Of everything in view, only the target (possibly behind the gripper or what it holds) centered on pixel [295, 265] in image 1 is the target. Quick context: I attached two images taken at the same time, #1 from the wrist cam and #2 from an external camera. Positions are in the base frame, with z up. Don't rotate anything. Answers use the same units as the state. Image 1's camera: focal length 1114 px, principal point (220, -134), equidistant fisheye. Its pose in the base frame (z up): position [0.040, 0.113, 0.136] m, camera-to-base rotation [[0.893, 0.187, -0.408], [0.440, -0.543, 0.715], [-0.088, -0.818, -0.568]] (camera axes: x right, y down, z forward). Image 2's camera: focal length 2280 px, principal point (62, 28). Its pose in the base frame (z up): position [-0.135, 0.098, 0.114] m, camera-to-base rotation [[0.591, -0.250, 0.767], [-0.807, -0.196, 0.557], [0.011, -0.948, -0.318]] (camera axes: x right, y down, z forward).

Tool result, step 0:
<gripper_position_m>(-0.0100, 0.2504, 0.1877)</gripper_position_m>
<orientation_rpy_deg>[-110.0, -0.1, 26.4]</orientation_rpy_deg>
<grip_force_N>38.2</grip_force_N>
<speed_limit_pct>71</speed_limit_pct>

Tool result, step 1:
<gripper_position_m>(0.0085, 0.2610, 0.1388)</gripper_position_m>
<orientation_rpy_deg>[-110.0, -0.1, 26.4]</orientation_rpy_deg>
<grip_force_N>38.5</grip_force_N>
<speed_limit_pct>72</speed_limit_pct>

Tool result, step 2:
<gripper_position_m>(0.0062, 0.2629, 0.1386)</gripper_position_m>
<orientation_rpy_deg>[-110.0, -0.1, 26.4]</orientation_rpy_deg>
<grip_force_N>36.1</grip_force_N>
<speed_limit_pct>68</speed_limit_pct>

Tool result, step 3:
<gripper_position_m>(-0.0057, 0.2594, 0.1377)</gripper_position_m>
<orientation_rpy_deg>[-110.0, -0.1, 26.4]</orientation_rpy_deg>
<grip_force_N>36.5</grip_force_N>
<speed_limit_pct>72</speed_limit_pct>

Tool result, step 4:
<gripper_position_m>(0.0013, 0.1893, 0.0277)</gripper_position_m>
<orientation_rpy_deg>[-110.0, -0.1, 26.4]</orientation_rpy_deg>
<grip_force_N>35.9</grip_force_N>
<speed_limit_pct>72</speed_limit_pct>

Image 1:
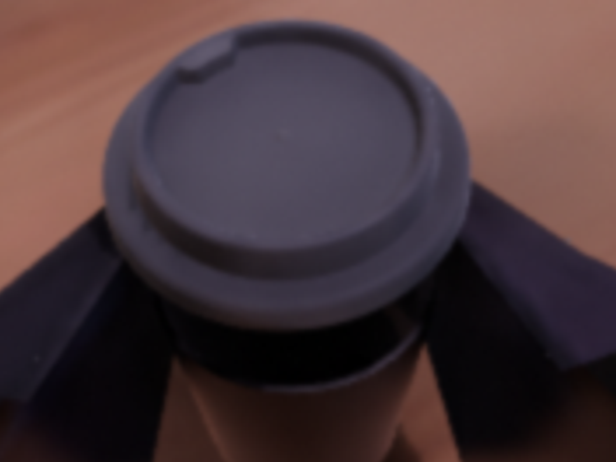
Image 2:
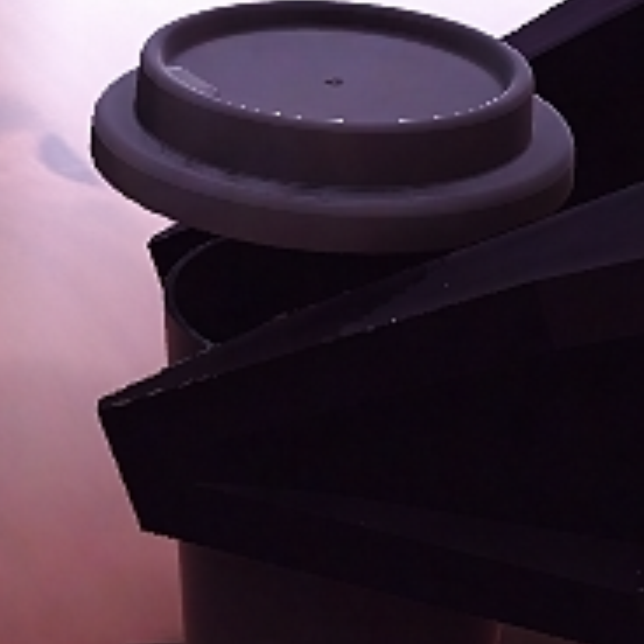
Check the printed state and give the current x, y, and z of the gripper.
(0.0013, 0.1893, 0.0277)
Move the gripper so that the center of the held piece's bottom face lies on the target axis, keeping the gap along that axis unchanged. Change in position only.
(0.0016, -0.0026, 0.0000)
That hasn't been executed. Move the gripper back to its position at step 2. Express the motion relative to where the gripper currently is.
(0.0049, 0.0736, 0.1109)
